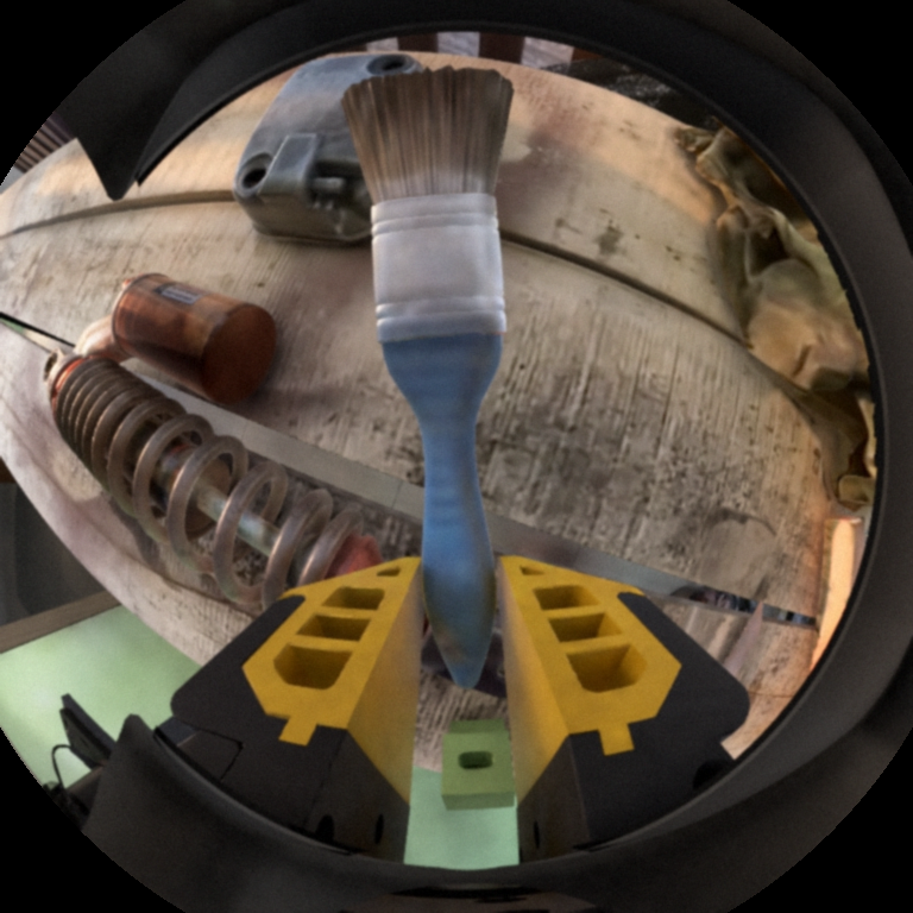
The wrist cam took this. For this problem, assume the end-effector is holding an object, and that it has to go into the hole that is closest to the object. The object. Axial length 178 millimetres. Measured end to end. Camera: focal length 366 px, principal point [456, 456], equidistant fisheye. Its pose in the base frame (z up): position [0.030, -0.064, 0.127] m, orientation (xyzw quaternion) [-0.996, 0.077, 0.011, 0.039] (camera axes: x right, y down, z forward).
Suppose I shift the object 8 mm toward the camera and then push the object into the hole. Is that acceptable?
Not yet. Tilt the object's tail end 2.7° toward the camera, pivoting on its leading end. Then make that move, and push it straight in.
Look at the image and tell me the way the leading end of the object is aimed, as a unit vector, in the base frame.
[-0.09, -0.94, -0.32]
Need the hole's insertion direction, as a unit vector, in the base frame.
[-0.07, -0.93, -0.36]
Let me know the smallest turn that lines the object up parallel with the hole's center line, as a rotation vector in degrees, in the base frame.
[3, -1, 1]
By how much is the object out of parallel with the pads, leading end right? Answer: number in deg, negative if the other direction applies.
2.1
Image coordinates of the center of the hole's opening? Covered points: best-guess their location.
[475, 759]
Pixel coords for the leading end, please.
[467, 686]
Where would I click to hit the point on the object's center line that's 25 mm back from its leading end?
[462, 631]
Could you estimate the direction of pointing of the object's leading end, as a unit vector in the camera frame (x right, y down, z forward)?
[0.06, 0.97, 0.24]
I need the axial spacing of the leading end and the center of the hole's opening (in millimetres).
42
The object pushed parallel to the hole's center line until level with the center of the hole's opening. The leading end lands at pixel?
[473, 743]
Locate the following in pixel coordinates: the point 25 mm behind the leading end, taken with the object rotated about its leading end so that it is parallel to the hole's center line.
[461, 634]
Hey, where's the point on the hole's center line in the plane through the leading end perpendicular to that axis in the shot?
[469, 705]
